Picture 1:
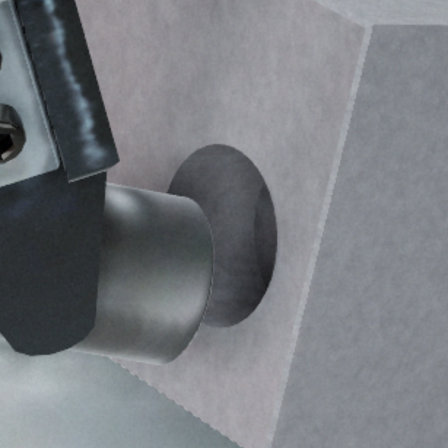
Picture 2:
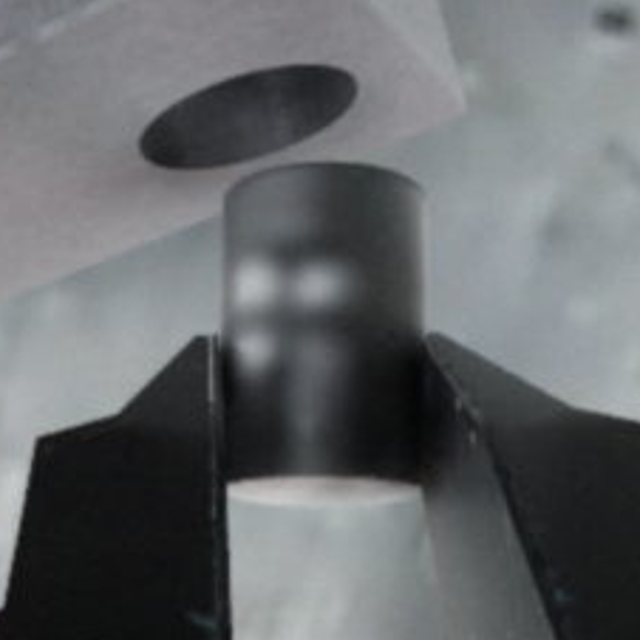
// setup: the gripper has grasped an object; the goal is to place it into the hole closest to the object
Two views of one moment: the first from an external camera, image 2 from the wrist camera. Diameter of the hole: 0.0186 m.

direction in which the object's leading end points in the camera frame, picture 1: [0.88, 0.16, 0.45]
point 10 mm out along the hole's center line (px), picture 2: [279, 233]

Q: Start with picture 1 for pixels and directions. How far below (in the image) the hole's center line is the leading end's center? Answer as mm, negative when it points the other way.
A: 4.5

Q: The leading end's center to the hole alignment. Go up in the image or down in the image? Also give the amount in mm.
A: up, 4.5 mm

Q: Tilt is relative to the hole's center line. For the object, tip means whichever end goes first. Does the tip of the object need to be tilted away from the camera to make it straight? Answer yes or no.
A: yes

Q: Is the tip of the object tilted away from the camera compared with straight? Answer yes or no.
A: no
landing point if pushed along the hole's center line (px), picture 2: [302, 113]
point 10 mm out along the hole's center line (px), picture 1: [140, 237]
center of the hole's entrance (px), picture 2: [248, 120]
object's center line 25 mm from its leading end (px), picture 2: [320, 491]

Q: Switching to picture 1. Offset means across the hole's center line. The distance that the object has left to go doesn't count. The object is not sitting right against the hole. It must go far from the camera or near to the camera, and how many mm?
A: Far from the camera, by 2.1 mm.

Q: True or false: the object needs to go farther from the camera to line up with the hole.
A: True
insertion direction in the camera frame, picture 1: [0.78, -0.02, 0.63]
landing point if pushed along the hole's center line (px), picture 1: [232, 280]
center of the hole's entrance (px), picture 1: [218, 236]
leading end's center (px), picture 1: [176, 281]
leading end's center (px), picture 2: [324, 195]

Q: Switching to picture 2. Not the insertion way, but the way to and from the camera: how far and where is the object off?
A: 2.2 mm too far from the camera

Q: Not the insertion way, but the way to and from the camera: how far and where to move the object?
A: 2.2 mm closer to the camera

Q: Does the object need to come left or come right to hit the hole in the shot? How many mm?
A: Left, 4.4 mm

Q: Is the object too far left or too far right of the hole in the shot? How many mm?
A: Right, 4.4 mm
